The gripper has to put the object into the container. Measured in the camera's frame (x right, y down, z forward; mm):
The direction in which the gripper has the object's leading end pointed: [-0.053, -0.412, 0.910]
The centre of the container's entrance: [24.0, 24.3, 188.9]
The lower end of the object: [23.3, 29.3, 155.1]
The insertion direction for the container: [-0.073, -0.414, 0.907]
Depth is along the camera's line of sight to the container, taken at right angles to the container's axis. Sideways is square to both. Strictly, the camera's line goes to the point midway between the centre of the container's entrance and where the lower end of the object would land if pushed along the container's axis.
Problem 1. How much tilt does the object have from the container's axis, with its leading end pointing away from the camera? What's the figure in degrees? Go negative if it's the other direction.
1

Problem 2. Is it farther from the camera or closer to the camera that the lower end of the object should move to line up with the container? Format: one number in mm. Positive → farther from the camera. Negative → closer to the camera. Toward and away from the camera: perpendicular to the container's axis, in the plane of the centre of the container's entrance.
10.0

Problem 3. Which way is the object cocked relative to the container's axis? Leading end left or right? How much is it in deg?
1° right
